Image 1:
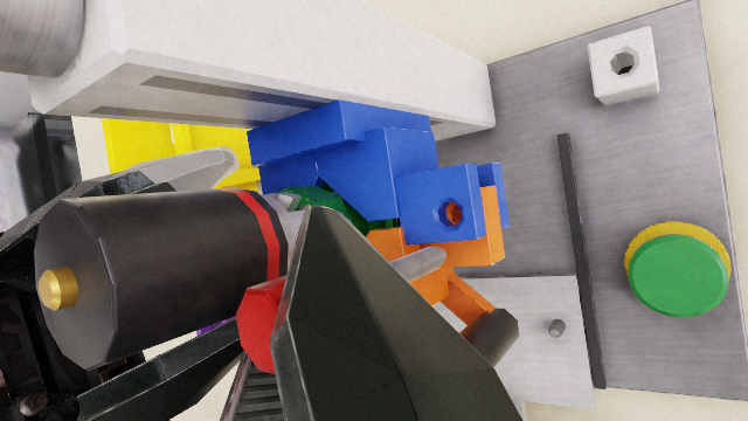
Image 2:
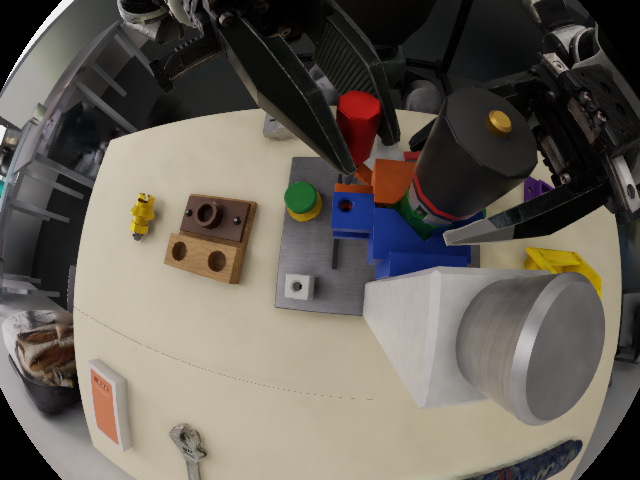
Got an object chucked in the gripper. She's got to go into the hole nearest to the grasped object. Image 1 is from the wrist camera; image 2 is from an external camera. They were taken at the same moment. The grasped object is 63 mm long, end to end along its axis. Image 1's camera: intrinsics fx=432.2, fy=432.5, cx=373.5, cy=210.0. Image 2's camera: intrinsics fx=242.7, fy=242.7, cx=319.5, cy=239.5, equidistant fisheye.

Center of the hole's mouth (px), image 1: [448, 214]
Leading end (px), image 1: [442, 253]
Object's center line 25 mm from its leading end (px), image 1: [391, 276]
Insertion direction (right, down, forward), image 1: [0.56, -0.10, 0.82]
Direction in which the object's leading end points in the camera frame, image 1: [0.61, -0.14, 0.78]
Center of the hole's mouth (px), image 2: [346, 204]
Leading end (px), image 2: [347, 183]
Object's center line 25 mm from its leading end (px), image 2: [350, 160]
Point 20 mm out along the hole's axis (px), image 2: [345, 191]
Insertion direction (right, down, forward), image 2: [0.11, 0.19, 0.98]
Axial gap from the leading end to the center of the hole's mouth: 8 mm
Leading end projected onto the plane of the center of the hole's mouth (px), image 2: [347, 188]
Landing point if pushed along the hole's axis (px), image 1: [453, 248]

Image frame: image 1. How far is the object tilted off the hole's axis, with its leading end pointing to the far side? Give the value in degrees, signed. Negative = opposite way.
-4

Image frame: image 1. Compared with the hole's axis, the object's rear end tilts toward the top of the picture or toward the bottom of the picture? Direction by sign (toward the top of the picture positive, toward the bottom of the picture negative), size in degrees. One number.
-1

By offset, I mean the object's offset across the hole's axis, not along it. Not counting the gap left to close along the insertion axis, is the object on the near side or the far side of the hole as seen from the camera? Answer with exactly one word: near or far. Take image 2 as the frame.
far

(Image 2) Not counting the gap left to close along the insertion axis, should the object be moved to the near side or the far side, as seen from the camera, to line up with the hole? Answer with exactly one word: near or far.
near
